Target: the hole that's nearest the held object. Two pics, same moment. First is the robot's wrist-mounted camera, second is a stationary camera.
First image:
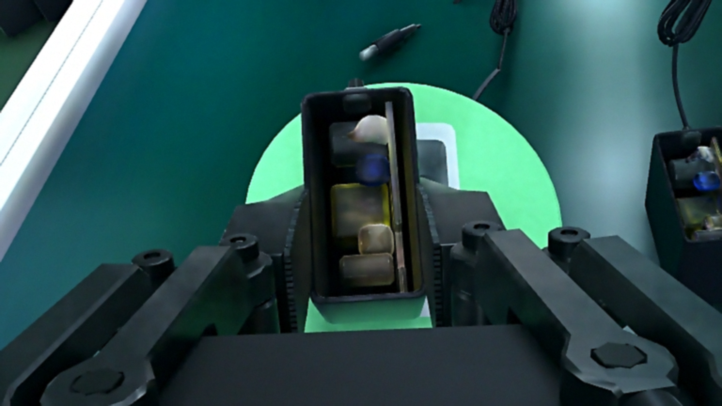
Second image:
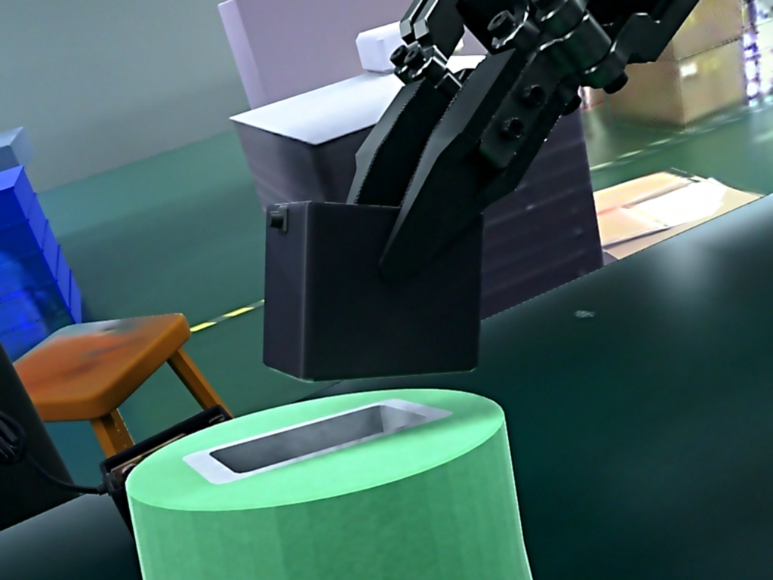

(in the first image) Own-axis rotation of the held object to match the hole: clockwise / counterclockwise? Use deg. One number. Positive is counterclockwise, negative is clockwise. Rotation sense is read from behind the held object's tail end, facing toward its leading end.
-3
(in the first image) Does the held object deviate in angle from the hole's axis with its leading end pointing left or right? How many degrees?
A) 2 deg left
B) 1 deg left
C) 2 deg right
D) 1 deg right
C
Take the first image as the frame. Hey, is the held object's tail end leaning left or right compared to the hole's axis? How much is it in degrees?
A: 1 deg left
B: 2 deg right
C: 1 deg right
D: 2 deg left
D
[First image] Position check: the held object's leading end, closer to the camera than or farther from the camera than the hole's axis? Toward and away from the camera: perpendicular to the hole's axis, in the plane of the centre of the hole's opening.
Closer
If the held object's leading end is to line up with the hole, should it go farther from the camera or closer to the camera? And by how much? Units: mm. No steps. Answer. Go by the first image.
14.3 mm farther
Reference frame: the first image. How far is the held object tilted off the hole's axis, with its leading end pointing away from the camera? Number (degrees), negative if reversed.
11
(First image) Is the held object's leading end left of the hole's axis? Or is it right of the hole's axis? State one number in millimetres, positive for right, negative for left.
-9.5
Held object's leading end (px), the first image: (367, 231)
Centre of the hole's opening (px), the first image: (403, 213)
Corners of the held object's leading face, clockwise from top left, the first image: (316, 149), (408, 143), (422, 319), (324, 325)
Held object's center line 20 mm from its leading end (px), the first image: (365, 213)
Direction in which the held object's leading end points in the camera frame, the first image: [0.04, 0.27, 0.96]
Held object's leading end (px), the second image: (371, 369)
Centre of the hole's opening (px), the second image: (318, 435)
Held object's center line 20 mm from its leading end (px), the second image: (374, 289)
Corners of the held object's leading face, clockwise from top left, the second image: (258, 367), (425, 358), (483, 372), (302, 384)
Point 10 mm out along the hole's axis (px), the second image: (311, 397)
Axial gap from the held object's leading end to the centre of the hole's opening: 15.4 mm
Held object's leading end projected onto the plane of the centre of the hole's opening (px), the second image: (381, 429)
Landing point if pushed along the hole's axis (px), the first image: (365, 252)
